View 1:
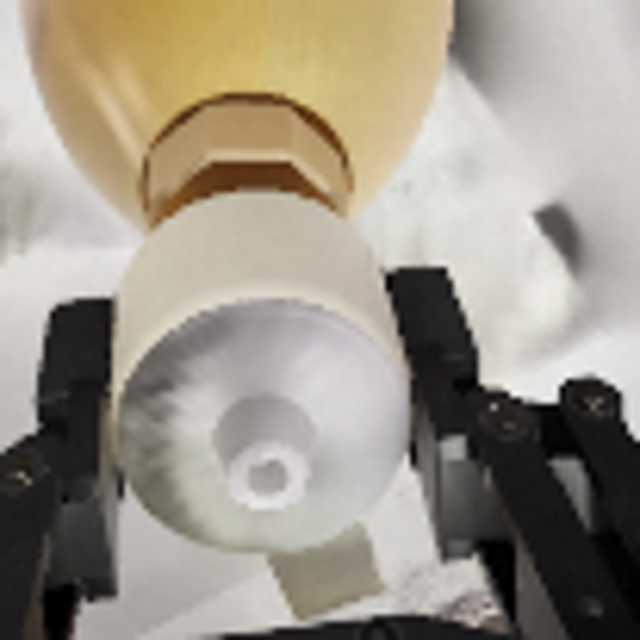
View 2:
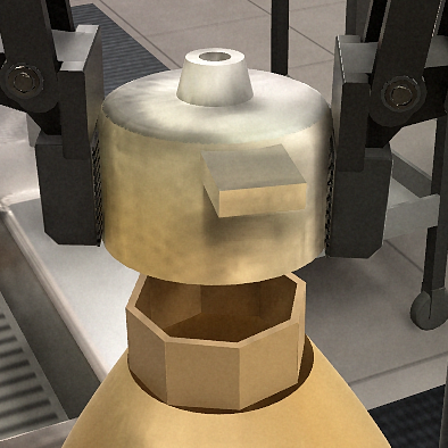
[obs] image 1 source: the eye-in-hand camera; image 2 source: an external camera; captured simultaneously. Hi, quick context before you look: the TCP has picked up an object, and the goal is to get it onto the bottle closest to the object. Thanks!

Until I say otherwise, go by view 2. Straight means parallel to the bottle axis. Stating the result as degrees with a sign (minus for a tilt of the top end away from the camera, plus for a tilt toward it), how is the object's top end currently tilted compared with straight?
-5°

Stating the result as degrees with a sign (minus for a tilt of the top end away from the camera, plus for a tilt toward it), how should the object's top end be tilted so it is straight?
+5°

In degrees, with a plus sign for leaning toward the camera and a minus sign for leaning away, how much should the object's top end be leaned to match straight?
+5°

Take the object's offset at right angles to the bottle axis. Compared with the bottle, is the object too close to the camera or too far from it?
Too close

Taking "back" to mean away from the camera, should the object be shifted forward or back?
back
